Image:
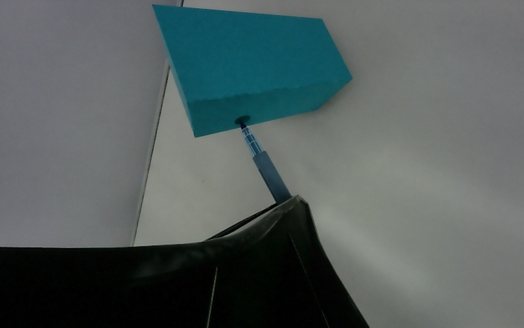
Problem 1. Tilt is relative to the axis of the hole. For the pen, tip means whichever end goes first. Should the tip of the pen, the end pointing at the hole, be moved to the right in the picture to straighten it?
Yes
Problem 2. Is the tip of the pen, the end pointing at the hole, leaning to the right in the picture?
No
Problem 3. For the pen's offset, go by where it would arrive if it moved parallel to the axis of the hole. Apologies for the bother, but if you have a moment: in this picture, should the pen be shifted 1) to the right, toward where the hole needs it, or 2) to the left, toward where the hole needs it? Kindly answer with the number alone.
1
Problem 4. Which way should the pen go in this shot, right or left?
It should go right.
